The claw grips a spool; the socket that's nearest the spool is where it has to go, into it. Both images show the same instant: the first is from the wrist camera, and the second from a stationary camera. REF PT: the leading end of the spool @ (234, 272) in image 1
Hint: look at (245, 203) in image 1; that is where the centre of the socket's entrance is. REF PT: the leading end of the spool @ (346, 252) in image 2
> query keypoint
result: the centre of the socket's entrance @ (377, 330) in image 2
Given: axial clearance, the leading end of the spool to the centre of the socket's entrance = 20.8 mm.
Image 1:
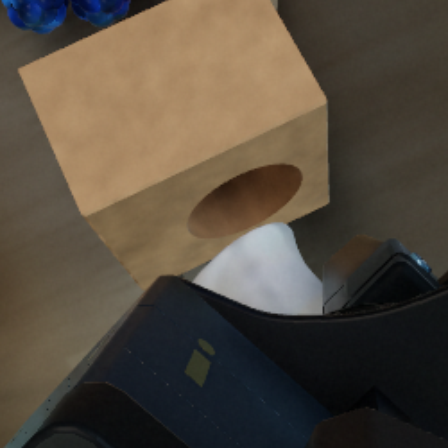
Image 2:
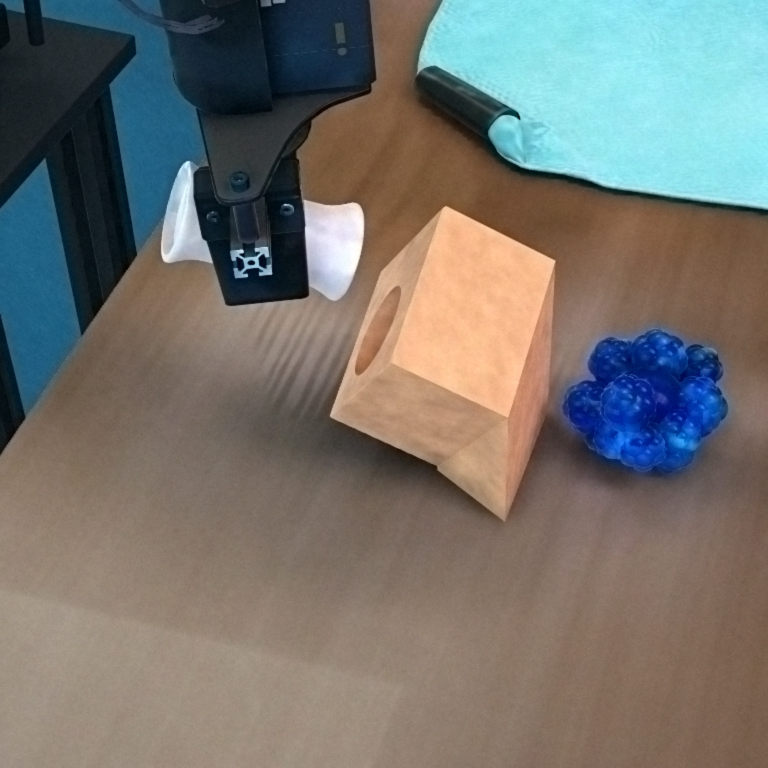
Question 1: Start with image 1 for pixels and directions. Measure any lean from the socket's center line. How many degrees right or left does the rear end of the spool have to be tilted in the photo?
14° left.

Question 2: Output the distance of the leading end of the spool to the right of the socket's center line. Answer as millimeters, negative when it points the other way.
-9.0

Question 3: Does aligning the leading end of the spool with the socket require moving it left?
no

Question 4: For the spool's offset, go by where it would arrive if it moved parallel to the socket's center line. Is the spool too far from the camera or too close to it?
Too close to the camera, by 17.8 mm.

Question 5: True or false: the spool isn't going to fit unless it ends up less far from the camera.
False
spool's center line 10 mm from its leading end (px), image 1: (265, 307)
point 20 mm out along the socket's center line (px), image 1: (282, 274)
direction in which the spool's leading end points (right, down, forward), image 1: [-0.63, -0.72, 0.28]
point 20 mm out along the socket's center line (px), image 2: (319, 302)
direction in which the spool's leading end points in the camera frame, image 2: [0.93, 0.20, 0.32]
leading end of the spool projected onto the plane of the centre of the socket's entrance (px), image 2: (408, 282)
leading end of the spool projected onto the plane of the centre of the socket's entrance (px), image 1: (194, 190)
